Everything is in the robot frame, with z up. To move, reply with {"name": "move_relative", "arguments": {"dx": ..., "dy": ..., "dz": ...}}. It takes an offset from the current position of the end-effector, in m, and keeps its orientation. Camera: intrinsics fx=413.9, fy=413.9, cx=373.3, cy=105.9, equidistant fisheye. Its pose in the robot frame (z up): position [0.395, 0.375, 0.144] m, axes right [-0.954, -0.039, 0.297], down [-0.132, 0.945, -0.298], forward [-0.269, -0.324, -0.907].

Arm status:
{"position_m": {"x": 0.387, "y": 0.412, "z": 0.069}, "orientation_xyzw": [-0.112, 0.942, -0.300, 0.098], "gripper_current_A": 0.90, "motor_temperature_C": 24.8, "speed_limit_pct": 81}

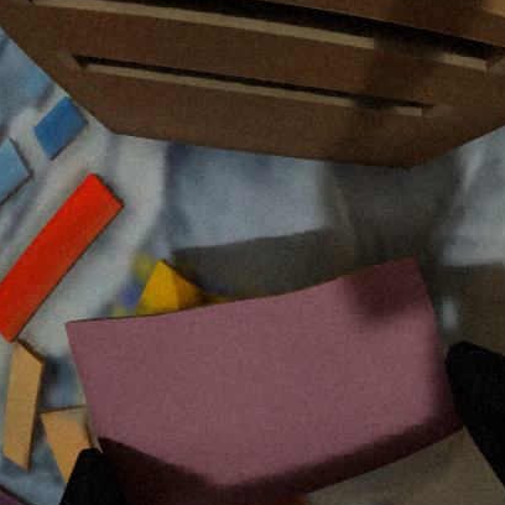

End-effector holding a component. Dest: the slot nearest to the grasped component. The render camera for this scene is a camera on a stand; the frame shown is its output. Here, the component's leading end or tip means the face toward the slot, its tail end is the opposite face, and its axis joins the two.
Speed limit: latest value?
81%
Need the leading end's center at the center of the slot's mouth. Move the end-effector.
{"name": "move_relative", "arguments": {"dx": 0.003, "dy": -0.040, "dz": 0.000}}
